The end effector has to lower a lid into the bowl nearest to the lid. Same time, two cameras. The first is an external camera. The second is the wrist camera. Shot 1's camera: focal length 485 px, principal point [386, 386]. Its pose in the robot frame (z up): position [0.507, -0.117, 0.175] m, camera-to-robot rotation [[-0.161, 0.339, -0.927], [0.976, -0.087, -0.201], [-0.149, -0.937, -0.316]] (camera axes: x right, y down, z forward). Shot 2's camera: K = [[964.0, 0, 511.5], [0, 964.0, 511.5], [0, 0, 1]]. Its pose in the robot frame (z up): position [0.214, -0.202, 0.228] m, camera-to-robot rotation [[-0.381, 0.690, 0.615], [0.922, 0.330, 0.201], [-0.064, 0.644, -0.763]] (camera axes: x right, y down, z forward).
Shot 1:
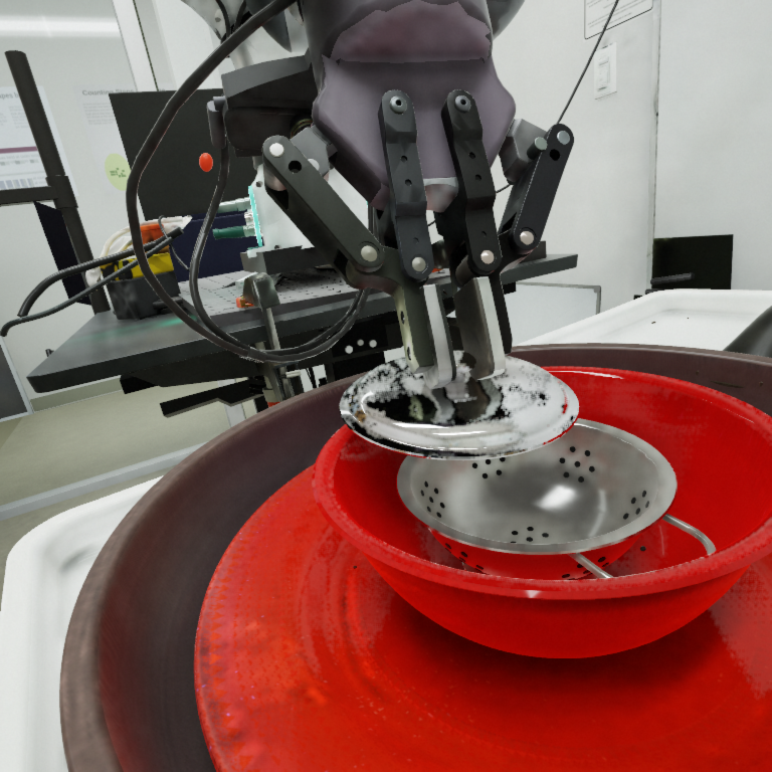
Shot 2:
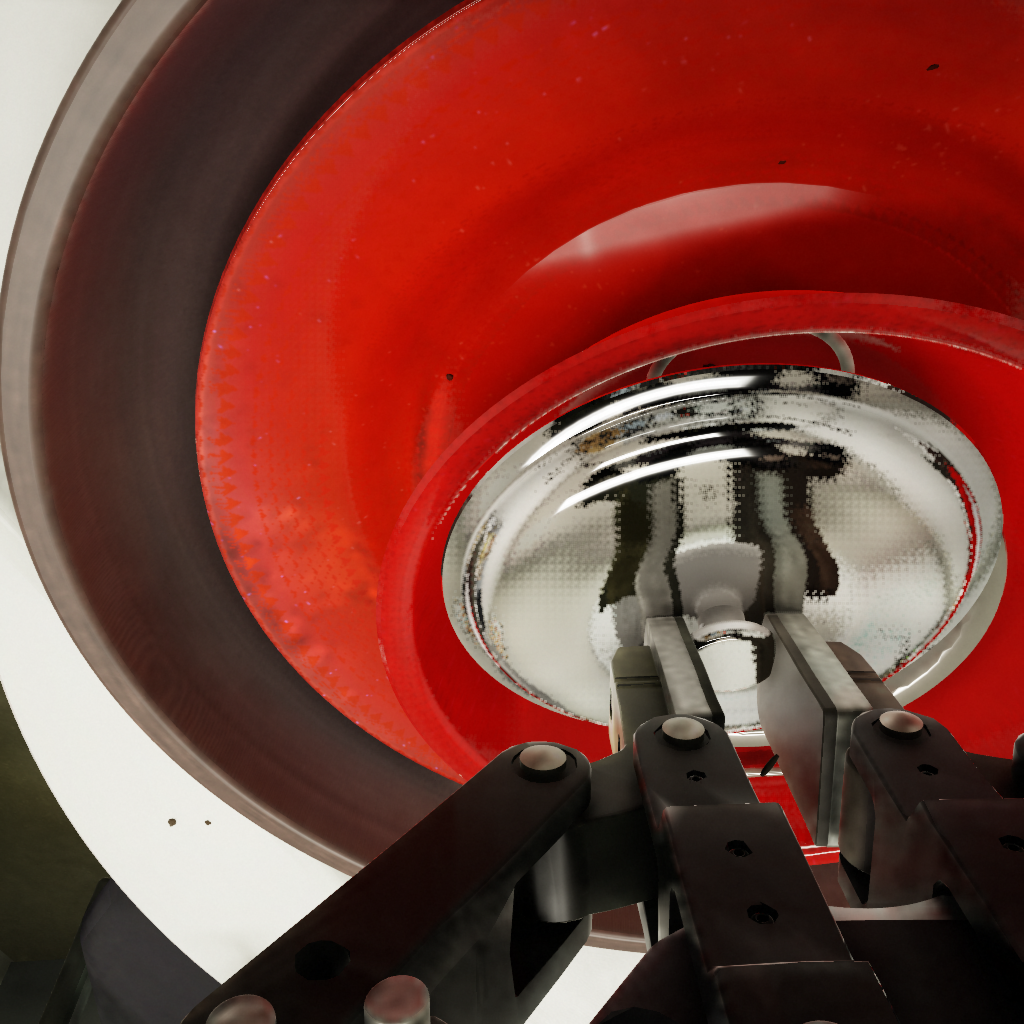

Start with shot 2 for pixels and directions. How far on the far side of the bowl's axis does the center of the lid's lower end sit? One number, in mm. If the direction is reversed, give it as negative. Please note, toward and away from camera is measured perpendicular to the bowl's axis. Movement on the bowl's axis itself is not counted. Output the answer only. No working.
-33
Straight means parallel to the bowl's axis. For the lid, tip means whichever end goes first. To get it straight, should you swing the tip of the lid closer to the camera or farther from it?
farther
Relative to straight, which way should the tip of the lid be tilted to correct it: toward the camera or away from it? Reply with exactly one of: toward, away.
away
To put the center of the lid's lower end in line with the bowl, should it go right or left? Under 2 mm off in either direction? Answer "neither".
right
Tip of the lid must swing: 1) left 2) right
2
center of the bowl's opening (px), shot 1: [527, 434]
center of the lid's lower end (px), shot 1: [455, 398]
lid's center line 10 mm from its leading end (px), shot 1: [455, 376]
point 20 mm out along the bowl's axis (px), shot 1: [524, 384]
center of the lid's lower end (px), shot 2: [713, 580]
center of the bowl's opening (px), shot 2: [771, 657]
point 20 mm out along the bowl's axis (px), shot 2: [786, 737]
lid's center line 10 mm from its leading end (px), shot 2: [722, 625]
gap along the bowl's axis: 9 mm
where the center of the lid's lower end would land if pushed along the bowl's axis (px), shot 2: [708, 548]
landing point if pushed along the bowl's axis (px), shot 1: [457, 417]
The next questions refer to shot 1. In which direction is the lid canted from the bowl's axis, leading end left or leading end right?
left
